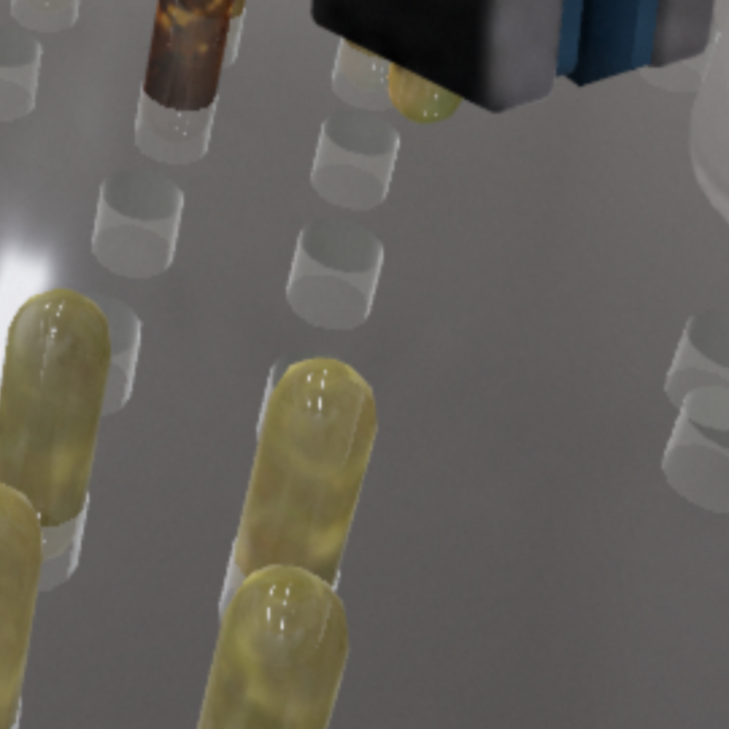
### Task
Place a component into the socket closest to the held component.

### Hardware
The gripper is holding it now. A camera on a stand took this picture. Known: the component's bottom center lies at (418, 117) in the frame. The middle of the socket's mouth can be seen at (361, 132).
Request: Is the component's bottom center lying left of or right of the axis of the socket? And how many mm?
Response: 4.1 mm right
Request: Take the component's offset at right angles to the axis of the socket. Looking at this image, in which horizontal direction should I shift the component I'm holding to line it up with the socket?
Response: To the left.
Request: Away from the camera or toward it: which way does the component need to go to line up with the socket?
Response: away
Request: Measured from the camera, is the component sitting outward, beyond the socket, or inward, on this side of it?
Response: Inward
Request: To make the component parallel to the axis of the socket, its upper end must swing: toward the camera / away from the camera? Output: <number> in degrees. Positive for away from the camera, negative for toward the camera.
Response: 0
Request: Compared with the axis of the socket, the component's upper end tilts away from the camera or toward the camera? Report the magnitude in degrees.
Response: 0°
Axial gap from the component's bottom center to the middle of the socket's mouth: 4.7 mm
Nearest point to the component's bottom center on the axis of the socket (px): (372, 85)
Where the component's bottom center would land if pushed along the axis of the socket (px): (406, 165)
